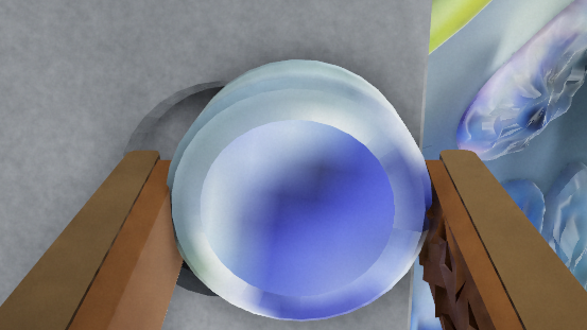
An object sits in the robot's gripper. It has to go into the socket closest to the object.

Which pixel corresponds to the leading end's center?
(298, 171)

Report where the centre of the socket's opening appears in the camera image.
(223, 189)

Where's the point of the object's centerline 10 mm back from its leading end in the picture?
(296, 200)

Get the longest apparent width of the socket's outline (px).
217 px

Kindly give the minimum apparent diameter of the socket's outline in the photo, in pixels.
212 px

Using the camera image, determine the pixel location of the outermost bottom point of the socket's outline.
(224, 297)

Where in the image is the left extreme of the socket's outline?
(117, 188)

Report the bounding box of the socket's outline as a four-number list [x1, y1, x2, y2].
[118, 81, 332, 296]

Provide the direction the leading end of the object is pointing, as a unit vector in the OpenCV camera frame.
[0.07, -0.32, 0.94]

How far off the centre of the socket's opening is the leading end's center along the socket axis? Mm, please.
Unclear when looking along the axis: roughly 0 to 11 mm. A side view would help.

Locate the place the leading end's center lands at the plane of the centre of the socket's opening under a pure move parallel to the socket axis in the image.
(298, 168)

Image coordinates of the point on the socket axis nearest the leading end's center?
(218, 193)

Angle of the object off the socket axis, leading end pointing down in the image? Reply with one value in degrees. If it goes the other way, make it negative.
-16.8

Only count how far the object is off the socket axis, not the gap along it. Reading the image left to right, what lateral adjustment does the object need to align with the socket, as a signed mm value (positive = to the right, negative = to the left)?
-11 mm

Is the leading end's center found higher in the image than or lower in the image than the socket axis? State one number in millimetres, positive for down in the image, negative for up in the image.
-3

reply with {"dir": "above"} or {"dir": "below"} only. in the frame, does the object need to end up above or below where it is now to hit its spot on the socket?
{"dir": "below"}
